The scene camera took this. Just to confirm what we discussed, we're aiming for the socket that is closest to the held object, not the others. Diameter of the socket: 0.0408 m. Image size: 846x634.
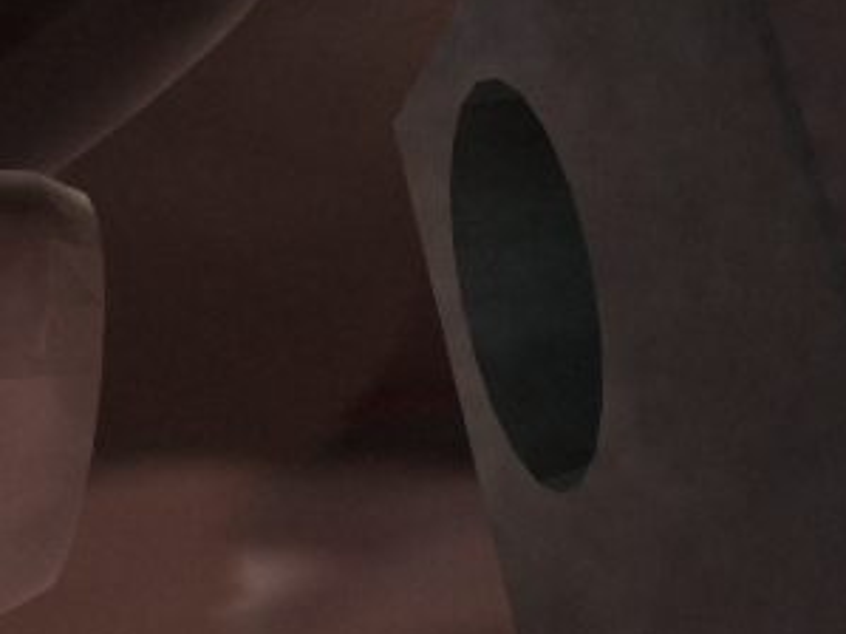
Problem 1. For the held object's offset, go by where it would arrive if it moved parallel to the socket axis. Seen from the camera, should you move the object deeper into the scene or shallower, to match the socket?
Shallower
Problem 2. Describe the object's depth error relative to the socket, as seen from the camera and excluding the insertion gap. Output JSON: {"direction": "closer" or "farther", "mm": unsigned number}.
{"direction": "farther", "mm": 23.6}
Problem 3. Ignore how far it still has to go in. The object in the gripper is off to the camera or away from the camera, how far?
Away from the camera, 23.6 mm.
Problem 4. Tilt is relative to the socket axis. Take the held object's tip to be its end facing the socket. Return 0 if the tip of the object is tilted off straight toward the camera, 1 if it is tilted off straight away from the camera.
1
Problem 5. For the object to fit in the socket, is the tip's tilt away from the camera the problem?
Yes
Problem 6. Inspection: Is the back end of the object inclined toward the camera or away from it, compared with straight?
The back end is inclined 7° toward the camera.
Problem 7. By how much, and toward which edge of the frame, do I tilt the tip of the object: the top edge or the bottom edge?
11° toward the top edge
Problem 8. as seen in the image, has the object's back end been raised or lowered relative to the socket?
it's been raised.
